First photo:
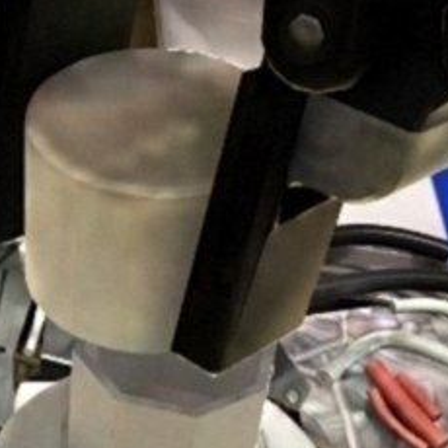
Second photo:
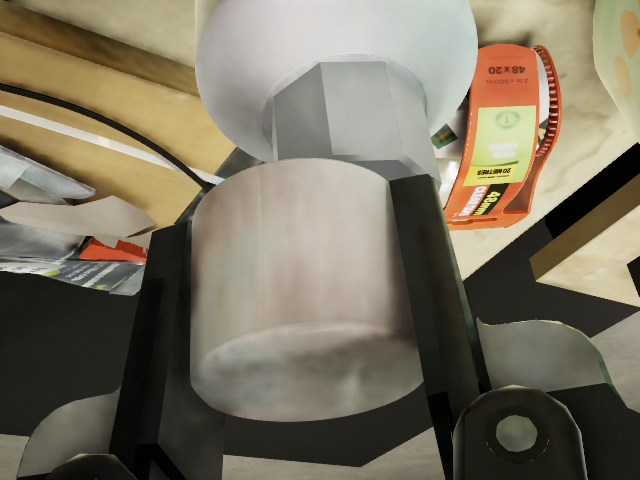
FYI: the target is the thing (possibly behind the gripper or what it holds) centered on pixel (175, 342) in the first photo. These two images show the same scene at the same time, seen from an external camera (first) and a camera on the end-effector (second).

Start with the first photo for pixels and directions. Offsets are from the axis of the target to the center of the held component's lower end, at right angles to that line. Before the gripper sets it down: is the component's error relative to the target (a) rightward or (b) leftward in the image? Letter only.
b
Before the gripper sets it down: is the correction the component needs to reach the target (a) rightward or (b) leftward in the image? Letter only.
a
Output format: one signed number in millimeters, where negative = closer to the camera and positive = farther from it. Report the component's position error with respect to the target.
8.6
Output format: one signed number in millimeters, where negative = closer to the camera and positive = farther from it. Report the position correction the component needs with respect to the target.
-8.6
